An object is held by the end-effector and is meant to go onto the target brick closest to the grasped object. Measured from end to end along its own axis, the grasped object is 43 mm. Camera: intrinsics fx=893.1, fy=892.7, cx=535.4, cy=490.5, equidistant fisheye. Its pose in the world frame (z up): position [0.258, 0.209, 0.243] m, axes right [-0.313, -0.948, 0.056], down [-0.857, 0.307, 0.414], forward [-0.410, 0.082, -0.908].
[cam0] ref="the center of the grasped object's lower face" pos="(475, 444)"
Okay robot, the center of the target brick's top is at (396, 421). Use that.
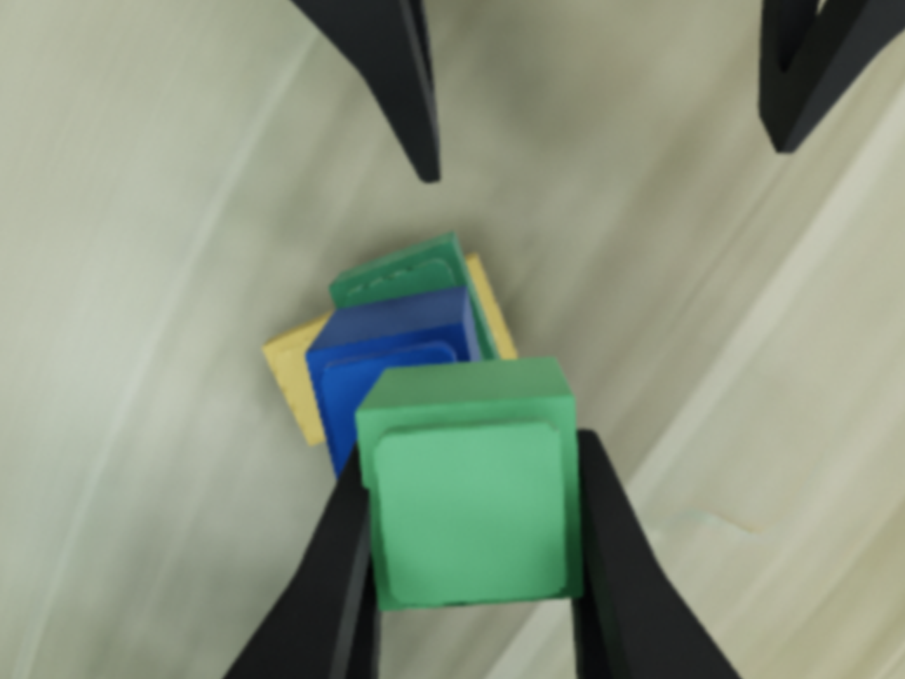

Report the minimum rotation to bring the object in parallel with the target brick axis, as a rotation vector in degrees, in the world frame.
[-2, -7, 0]

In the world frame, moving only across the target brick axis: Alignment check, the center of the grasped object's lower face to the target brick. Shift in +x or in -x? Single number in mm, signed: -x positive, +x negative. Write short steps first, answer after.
Move right ≈ -15.5 mm, along [-0.47, -0.88, 0.00]
Move away from the camera ≈ -0.6 mm, along [-0.88, 0.47, 0.00]
x: -15.5 × -0.47 + -0.6 × -0.88 = 7.8 mm
Answer: -7.8

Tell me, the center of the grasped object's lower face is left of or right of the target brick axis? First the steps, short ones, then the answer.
Leading end at (475, 444), target brick at (396, 421)
Gap along the axis ≈ 4.6 mm
Pushed straight on, it lands at (476, 435)
Its miss has a component of 80.3 px right
Scale that way ≈ 5.17 px/mm
Offset = 80.3 / 5.17 = 15.5 mm
Answer: Right

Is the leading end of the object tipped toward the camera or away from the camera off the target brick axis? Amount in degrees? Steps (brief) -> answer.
If it were straight, the object would be seen about 21° from end-on
It's seen about 14° from end-on
Its back end leans 21 - 14 = 7° toward the camera, so its leading end points away from the camera
Answer: Away, 7°

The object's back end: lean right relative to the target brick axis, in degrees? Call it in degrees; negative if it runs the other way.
-1

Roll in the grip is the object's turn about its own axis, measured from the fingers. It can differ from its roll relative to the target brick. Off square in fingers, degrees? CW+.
-4°

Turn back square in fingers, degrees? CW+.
+4°

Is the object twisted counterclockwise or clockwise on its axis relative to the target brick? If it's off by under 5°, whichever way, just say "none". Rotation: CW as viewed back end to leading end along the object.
Clockwise

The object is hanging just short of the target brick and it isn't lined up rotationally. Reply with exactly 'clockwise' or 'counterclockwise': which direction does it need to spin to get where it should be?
counterclockwise

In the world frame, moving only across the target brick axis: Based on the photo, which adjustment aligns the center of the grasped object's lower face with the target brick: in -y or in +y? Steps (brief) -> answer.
Move right ≈ -15.5 mm, along [-0.47, -0.88, 0.00]
Move away from the camera ≈ -0.6 mm, along [-0.88, 0.47, 0.00]
y: -15.5 × -0.88 + -0.6 × 0.47 = 13.4 mm
Answer: +y

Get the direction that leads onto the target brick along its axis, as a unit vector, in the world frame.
[0.00, 0.00, -1.00]
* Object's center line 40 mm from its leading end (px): (472, 511)
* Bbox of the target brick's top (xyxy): [314, 343, 477, 495]
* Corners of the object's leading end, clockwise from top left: (384, 367), (555, 355), (563, 517), (400, 529)
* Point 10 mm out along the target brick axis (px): (392, 440)
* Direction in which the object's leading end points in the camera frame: [-0.05, -0.29, 0.95]
